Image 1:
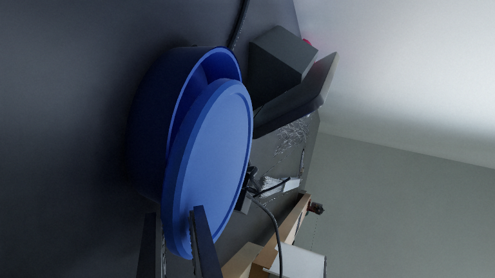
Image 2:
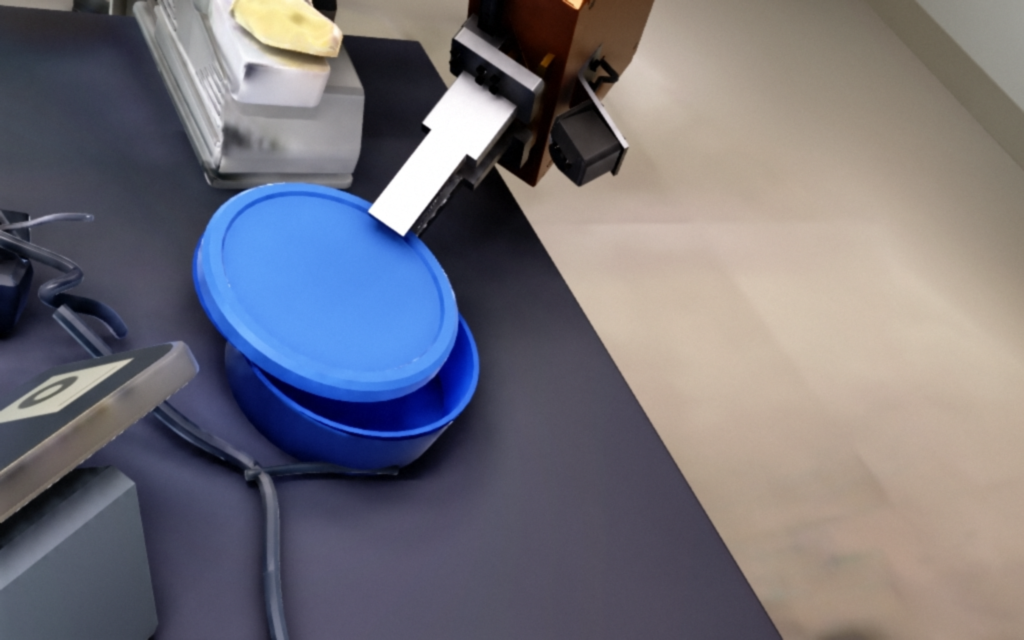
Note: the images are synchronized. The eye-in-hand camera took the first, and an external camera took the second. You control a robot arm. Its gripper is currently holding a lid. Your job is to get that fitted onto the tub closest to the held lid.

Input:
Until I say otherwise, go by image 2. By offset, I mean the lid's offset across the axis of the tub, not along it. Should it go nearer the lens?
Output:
Yes

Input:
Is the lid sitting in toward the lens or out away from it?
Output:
out

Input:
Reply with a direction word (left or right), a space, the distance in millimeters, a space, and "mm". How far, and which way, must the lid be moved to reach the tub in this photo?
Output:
right 15.4 mm
